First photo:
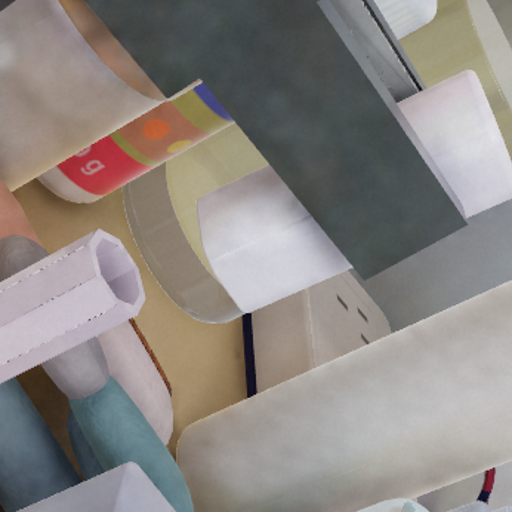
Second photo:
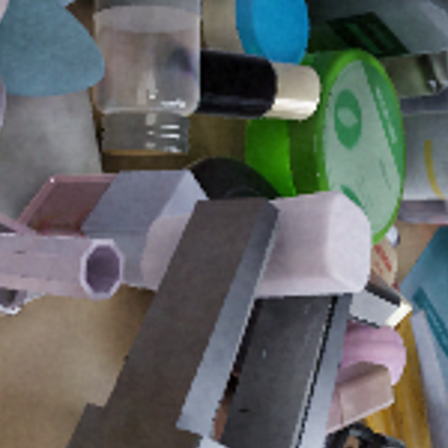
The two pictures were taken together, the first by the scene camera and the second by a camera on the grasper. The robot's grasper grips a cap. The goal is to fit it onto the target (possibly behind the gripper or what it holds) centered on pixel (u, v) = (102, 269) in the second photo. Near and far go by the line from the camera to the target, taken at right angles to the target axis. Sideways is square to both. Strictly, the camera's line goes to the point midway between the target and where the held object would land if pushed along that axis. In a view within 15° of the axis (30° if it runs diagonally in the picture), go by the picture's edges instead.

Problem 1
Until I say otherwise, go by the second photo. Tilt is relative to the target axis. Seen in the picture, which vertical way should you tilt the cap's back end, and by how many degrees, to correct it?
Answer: Down, 7°
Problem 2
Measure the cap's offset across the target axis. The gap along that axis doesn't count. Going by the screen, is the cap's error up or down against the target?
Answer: The error is up on the screen.
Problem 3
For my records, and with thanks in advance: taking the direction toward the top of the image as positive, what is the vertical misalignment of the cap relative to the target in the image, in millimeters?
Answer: +3.4 mm
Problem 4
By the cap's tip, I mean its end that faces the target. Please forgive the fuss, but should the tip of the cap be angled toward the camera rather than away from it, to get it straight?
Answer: Yes
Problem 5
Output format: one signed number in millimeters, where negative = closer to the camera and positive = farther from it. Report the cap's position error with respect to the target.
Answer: 3.9
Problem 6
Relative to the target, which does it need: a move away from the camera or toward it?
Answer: toward
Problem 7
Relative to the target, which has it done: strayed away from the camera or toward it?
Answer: away
